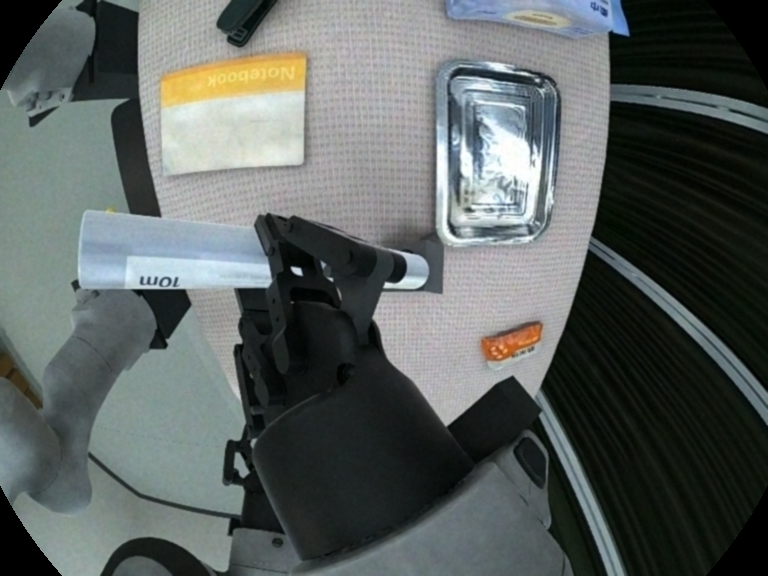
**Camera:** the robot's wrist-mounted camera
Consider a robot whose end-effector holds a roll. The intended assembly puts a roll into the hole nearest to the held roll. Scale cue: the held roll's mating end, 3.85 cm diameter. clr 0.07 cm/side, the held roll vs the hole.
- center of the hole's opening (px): (404, 265)
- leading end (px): (414, 271)
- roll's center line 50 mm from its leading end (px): (388, 269)
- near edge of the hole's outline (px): (417, 268)
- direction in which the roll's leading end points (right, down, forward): [0.59, 0.00, 0.81]
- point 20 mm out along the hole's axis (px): (393, 262)
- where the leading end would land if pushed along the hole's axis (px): (419, 272)
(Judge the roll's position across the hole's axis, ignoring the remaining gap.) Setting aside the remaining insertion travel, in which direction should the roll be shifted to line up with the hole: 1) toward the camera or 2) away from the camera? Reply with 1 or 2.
2
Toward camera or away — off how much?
24.9 mm toward the camera.
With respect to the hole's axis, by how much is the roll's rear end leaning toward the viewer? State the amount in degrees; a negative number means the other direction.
8
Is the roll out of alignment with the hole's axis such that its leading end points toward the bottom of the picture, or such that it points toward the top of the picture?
up
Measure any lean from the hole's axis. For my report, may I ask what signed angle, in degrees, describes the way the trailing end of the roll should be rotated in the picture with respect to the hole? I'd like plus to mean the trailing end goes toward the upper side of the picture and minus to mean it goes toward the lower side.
+4°
